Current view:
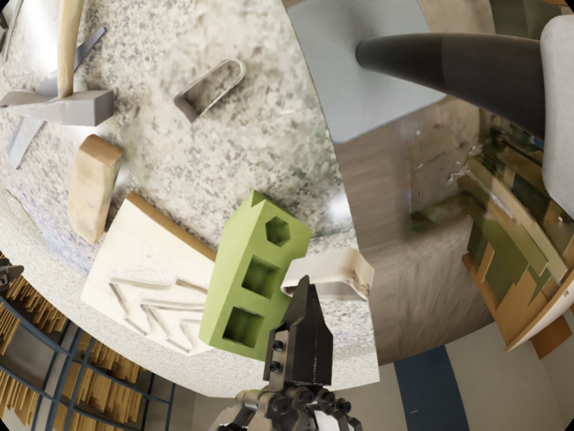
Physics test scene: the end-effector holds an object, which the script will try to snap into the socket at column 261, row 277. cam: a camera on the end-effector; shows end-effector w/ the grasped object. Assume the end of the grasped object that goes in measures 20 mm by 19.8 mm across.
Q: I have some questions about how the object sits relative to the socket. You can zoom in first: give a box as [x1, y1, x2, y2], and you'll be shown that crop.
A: [190, 170, 400, 380]
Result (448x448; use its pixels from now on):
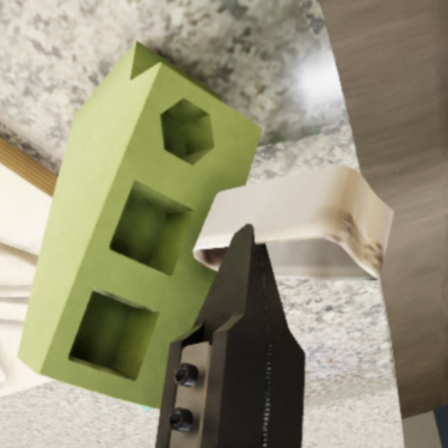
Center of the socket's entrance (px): (153, 228)
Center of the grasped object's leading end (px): (211, 235)
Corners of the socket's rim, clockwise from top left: (134, 179), (194, 210), (171, 276), (108, 248)
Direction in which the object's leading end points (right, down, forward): [-0.66, 0.23, 0.72]
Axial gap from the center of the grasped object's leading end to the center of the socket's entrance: 9.1 mm
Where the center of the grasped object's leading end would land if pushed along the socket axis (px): (195, 236)
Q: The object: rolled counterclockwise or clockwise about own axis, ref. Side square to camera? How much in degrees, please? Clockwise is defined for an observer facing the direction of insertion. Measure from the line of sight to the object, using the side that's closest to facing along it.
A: Clockwise, 32 deg
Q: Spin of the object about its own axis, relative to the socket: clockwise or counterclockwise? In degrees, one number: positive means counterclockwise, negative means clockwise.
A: -7
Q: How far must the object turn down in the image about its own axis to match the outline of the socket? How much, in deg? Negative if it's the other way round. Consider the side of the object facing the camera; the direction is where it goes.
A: 7
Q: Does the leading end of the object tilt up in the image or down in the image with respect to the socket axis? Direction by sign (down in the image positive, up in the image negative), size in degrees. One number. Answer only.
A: 0
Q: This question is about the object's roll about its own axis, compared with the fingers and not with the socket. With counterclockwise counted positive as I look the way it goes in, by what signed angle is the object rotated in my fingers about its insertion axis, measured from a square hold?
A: -7°
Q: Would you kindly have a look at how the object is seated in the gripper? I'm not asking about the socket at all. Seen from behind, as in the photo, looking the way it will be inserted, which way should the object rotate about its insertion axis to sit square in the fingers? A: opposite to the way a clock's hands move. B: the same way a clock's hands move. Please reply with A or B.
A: A
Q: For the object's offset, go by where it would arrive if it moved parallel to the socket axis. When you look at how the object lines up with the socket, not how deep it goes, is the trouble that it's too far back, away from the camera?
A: Yes
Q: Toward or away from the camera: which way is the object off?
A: Away from the camera
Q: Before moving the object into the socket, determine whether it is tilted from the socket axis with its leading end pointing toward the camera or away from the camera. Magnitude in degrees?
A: Toward, 7 deg
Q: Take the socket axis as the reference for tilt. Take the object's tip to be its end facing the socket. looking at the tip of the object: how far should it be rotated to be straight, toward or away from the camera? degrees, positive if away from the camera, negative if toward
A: +7°
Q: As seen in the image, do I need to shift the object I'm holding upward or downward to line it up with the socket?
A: upward
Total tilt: 7 deg
